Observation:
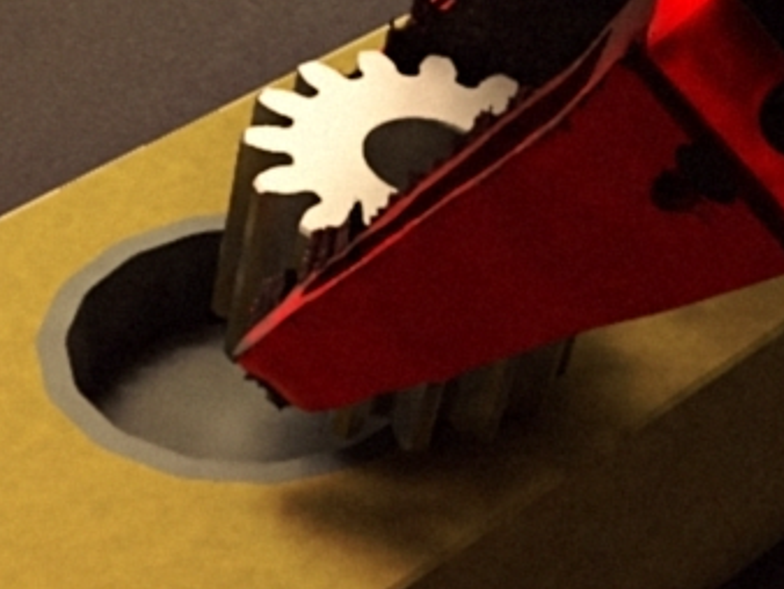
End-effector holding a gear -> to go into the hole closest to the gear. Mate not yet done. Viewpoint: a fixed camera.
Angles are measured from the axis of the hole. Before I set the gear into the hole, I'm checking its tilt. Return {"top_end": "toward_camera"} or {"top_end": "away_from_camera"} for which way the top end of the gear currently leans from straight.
{"top_end": "toward_camera"}

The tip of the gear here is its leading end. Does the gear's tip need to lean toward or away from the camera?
It needs to lean toward the camera.

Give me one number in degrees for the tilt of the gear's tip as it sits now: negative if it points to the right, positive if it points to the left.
+9°

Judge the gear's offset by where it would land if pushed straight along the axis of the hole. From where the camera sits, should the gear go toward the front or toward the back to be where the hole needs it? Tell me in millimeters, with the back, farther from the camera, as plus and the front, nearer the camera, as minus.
+2.5 mm

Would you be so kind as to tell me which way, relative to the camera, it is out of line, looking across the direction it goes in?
Toward the camera

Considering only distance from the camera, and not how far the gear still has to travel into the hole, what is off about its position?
It is too close to the camera

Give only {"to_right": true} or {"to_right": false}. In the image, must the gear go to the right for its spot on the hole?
{"to_right": false}

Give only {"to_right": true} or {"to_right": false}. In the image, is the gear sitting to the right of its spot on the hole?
{"to_right": true}
